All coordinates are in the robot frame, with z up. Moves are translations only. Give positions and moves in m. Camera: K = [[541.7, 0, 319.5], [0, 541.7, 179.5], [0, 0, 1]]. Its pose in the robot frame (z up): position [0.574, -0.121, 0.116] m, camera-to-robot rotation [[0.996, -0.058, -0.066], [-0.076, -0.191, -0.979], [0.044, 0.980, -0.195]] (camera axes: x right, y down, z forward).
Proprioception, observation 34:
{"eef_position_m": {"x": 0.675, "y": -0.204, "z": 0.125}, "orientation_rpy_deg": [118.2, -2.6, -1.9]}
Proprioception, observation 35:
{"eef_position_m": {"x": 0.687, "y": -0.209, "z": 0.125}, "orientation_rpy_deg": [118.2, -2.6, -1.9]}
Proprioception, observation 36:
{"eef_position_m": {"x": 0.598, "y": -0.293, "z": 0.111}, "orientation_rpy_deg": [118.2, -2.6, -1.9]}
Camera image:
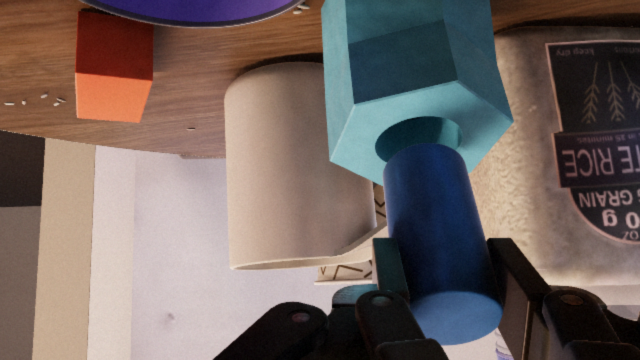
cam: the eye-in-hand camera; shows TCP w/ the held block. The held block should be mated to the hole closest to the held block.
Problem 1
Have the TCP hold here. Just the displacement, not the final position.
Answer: {"x": 0.000, "y": 0.000, "z": 0.000}
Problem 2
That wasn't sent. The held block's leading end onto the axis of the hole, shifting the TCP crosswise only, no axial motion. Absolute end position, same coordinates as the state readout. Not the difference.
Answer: {"x": 0.598, "y": -0.293, "z": 0.111}
